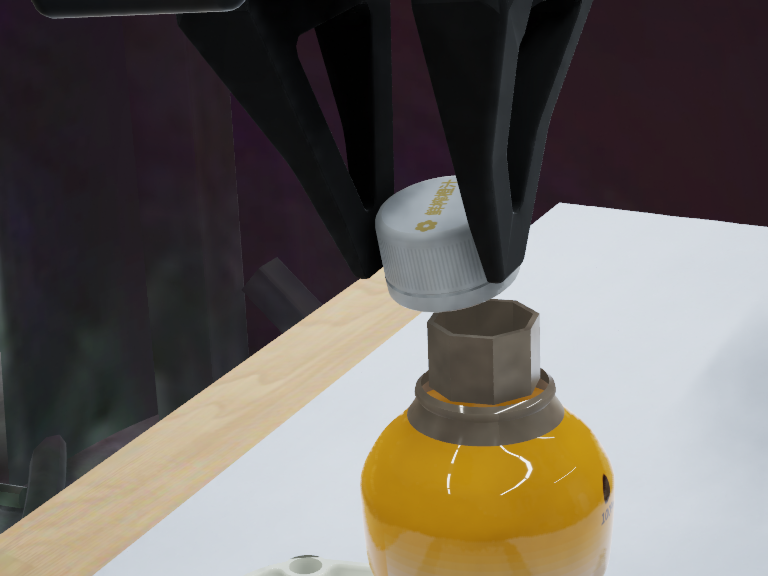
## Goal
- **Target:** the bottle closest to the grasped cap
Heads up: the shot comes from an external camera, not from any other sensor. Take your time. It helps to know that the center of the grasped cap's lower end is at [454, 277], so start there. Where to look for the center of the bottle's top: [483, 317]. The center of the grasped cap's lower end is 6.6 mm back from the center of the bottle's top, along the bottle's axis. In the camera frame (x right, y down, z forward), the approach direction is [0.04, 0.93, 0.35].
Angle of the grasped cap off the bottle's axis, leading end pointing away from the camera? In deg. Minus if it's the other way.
9
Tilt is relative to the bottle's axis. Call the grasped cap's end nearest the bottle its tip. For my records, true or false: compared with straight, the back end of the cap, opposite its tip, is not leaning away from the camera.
True
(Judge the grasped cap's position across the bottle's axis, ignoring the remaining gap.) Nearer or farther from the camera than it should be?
farther
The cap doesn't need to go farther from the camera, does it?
No, it doesn't.
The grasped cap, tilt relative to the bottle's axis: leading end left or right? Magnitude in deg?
Right, 10°
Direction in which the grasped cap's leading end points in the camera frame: [0.21, 0.85, 0.48]
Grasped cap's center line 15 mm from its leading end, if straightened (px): [452, 215]
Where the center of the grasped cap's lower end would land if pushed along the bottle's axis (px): [454, 303]
